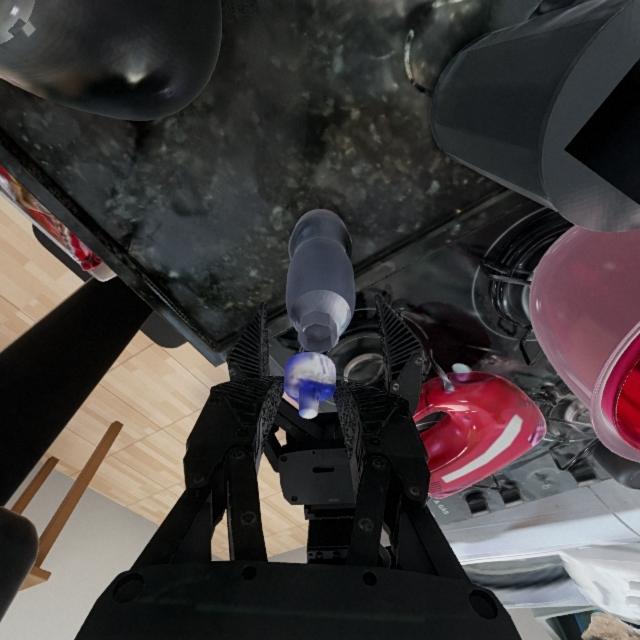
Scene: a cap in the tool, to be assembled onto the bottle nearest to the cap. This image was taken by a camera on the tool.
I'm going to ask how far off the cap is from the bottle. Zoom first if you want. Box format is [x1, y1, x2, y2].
[250, 290, 400, 440]
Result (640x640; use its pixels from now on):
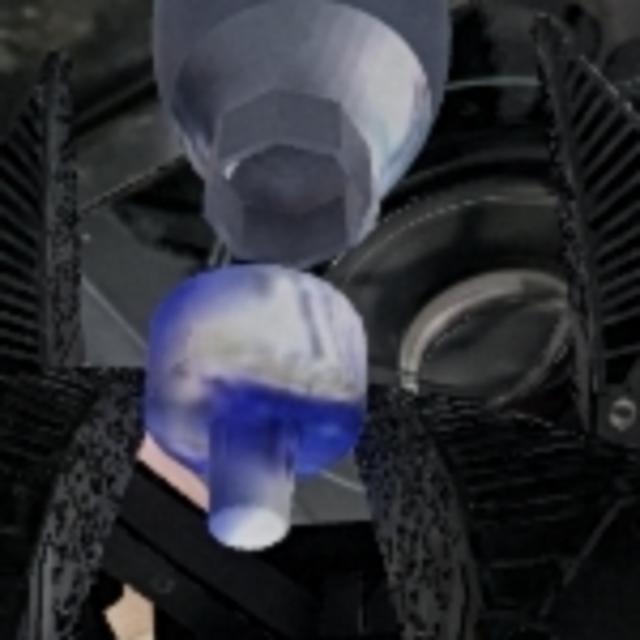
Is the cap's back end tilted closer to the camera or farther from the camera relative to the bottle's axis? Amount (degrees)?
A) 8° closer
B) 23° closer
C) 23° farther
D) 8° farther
D
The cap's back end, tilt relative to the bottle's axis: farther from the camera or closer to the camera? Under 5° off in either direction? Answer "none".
farther
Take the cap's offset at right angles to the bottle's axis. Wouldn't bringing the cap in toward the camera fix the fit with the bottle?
Yes
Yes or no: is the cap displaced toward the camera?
No
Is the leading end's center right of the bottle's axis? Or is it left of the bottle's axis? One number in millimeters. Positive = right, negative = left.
-4
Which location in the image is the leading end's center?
(257, 335)
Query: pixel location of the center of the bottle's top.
(287, 205)
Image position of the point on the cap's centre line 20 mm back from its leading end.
(251, 454)
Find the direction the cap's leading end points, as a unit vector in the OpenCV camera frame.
[0.02, -0.66, 0.75]
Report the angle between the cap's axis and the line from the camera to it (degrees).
50
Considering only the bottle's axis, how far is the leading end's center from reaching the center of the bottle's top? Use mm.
15 mm
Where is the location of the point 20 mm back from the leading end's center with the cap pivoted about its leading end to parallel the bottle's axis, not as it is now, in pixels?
(253, 440)
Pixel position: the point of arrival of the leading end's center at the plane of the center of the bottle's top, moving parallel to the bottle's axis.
(260, 266)
